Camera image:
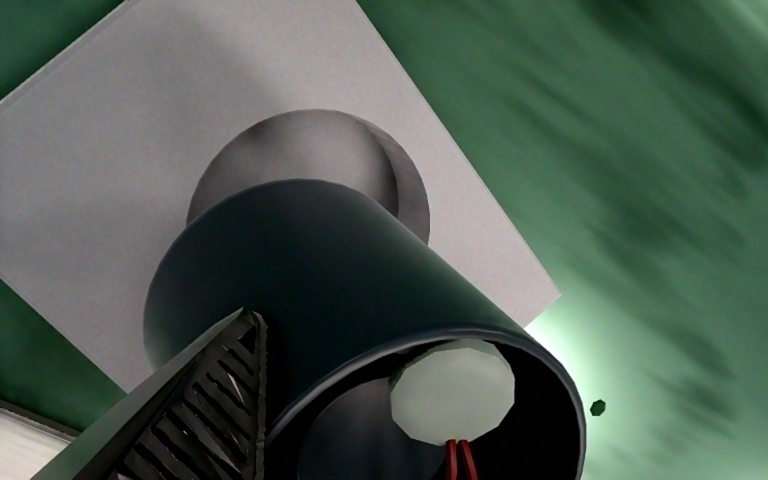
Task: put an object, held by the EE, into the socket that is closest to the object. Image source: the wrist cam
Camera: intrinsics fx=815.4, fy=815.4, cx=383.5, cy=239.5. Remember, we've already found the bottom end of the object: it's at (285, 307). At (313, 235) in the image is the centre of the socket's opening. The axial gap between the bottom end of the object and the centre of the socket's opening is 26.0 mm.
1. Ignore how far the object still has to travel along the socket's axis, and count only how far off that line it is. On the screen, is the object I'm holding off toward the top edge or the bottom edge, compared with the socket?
bottom
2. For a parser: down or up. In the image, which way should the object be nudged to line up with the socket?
up
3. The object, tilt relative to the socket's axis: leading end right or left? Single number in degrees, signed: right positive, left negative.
-5
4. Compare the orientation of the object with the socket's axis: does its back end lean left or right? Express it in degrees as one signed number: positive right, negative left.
5
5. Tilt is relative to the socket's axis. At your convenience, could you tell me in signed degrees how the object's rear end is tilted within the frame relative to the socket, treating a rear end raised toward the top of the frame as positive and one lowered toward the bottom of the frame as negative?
-8°
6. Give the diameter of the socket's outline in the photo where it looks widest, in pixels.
252 px
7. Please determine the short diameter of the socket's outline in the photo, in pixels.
235 px
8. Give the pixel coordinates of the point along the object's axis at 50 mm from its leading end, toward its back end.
(371, 438)
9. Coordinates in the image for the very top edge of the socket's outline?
(310, 108)
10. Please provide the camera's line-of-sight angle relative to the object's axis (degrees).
33°
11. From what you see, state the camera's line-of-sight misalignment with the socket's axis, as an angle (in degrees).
21°
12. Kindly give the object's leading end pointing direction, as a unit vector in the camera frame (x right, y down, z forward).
[-0.40, -0.38, 0.84]
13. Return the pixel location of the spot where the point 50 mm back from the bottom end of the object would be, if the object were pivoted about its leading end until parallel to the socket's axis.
(348, 408)
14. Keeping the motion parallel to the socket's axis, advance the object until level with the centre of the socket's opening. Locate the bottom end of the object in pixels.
(263, 272)
